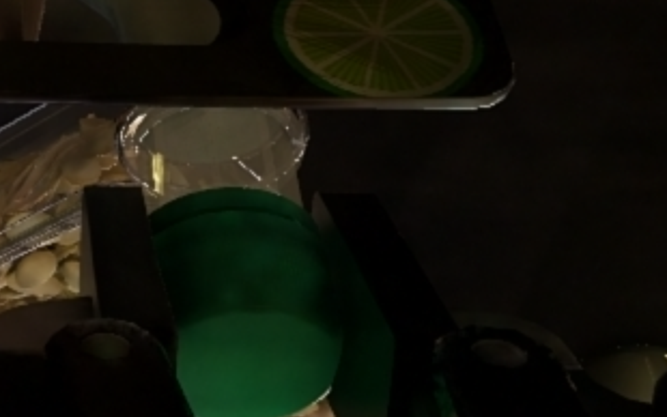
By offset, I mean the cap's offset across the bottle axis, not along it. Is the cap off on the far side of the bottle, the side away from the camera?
No

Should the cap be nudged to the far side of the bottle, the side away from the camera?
Yes

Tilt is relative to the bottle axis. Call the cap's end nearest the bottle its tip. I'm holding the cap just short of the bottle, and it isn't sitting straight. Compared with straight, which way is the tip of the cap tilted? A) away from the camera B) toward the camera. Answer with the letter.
A

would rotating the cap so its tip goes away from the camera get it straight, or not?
no
